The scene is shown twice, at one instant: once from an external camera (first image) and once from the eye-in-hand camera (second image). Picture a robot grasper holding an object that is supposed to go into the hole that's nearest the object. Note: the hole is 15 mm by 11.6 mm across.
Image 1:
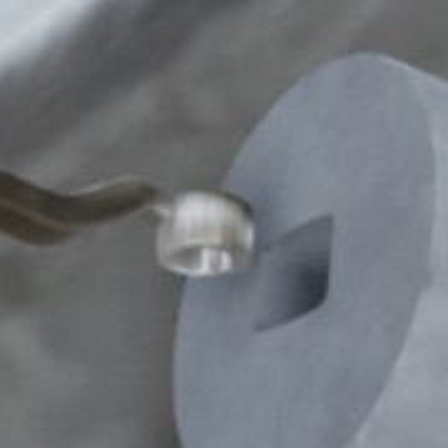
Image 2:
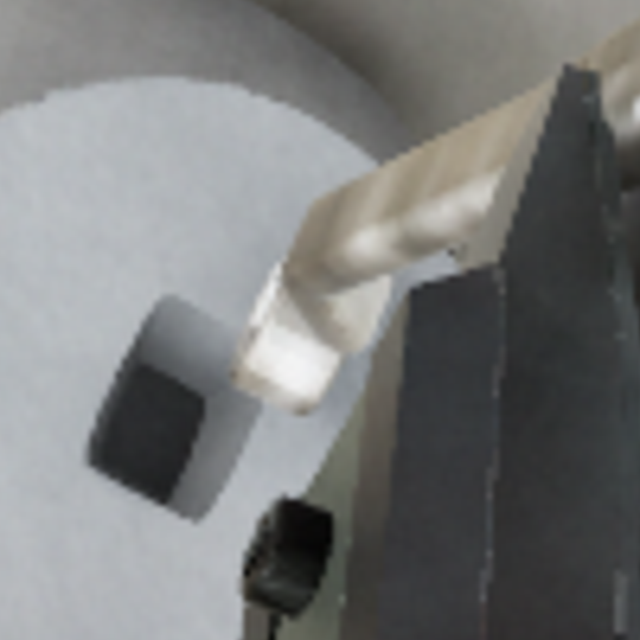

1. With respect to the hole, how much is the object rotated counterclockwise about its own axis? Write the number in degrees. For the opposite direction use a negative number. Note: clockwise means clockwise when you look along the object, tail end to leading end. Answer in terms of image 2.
2

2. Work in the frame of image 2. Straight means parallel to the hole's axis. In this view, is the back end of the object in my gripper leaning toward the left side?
Yes

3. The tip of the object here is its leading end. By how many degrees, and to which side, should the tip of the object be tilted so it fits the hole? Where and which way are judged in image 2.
2° to the left

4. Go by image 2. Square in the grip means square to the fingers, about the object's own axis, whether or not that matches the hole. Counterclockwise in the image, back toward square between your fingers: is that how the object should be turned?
Yes

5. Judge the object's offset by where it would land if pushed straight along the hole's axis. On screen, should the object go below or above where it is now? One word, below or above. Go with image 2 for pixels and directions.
below

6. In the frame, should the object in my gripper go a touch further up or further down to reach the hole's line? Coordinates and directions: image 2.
down

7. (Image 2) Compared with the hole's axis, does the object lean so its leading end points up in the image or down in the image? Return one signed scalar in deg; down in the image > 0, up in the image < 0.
-5

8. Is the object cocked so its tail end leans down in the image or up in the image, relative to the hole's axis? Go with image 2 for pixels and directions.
down

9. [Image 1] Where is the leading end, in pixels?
(244, 248)

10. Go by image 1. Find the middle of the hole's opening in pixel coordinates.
(292, 273)

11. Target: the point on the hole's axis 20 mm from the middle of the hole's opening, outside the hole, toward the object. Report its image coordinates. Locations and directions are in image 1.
(138, 218)

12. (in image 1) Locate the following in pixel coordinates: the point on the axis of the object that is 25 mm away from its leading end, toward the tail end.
(64, 172)

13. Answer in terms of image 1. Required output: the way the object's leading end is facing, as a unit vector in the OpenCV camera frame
[0.82, 0.41, 0.41]

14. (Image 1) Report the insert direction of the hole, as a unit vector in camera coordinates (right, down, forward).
[0.86, 0.37, 0.35]

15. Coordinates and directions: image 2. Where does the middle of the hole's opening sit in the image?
(182, 407)

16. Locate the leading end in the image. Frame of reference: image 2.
(279, 345)

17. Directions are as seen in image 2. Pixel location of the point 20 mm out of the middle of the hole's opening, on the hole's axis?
(265, 353)

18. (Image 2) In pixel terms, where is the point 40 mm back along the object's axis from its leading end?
(455, 268)

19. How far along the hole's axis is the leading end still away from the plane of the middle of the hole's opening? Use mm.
2.5 mm

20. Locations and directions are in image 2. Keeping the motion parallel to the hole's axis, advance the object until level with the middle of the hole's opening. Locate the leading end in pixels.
(269, 352)

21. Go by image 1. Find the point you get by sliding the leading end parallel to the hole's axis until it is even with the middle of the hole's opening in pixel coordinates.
(262, 254)
